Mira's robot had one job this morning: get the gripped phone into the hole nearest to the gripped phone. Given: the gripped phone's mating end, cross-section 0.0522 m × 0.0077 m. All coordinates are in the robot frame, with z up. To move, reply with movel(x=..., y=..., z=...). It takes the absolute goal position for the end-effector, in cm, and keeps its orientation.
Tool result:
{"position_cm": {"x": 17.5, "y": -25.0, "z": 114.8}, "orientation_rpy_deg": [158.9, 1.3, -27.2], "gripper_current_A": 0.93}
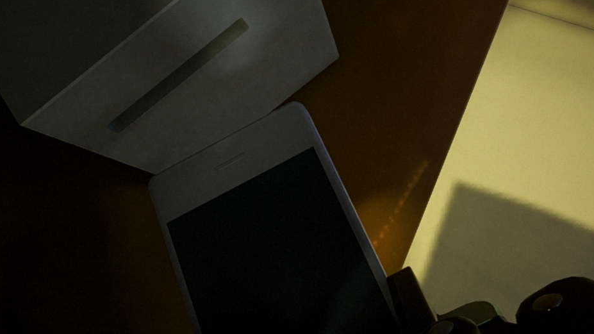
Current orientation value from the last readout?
[158.9, 1.3, -27.2]
